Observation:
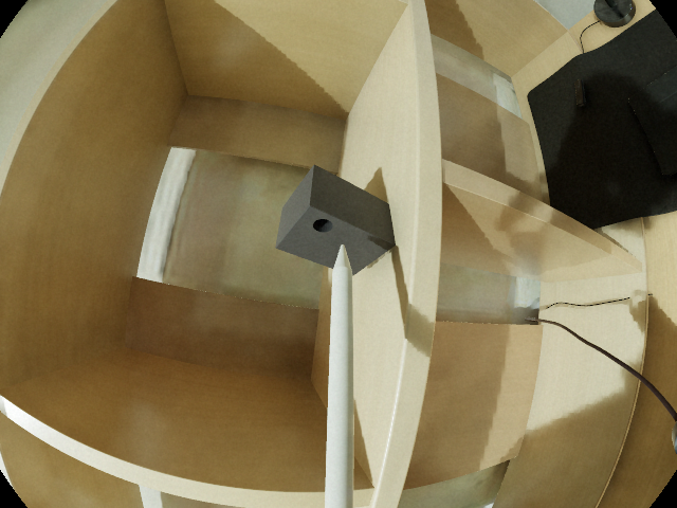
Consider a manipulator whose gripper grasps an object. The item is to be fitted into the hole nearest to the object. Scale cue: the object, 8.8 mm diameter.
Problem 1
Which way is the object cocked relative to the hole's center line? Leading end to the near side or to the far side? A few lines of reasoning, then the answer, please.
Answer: If it were straight, the object would be seen about 53° from end-on
It's seen about 46° from end-on
Its back end leans 53 - 46 = 7° to the near side, so its leading end points to the far side
Answer: Far side
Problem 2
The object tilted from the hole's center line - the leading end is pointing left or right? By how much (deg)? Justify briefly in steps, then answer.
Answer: Leading end at (342, 245)
50 mm back along its center line: (341, 340)
If it were straight, that would be at (343, 345)
The difference has a component of 2.2 px left
At about 2.56 px/mm, that's 2.2 / 2.56 = 0.9 mm
Its back end leans asin(0.9 / 50) = 1° that way, so its leading end points right
Answer: Right, 1°
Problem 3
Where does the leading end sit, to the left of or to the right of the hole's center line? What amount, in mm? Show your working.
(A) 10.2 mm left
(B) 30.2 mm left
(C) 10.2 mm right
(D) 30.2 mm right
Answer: Leading end at (342, 245), hole at (323, 225)
Gap along the axis ≈ 13.9 mm
Pushed straight in, it lands at (342, 223)
Its miss has a component of 19.5 px right
Scale that way ≈ 1.91 px/mm
Offset = 19.5 / 1.91 = 10.2 mm
Answer: C
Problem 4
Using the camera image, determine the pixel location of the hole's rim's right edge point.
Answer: (333, 226)
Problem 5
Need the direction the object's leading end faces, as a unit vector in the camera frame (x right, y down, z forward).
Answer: [0.02, -0.74, 0.67]
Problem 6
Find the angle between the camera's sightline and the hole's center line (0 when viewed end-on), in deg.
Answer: 49°
